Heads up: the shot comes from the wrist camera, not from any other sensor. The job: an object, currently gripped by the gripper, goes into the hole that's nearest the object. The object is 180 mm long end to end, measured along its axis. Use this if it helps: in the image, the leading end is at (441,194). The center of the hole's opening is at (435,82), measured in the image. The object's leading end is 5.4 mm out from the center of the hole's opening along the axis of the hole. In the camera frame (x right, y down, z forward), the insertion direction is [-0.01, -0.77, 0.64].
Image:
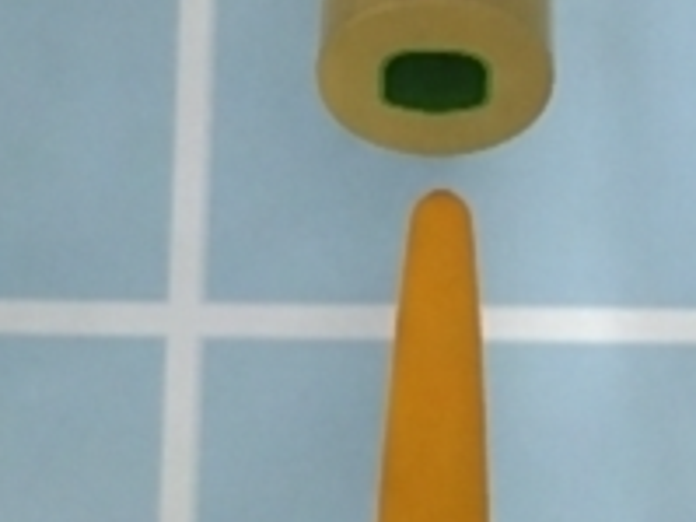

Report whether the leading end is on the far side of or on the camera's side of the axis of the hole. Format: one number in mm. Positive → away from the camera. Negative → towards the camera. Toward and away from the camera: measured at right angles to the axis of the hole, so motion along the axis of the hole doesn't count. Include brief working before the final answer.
Leading end at (441,194), hole at (435,82)
Gap along the axis ≈ 5.4 mm
Pushed straight in, it lands at (443,131)
Its miss has a component of 48.7 px away from the camera
Scale that way ≈ 9.4 px/mm
Offset = 48.7 / 9.4 = 5.2 mm
=> 5.2
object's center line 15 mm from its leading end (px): (436,380)
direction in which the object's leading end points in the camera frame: [-0.01, -0.77, 0.63]
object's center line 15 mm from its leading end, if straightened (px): (438,378)
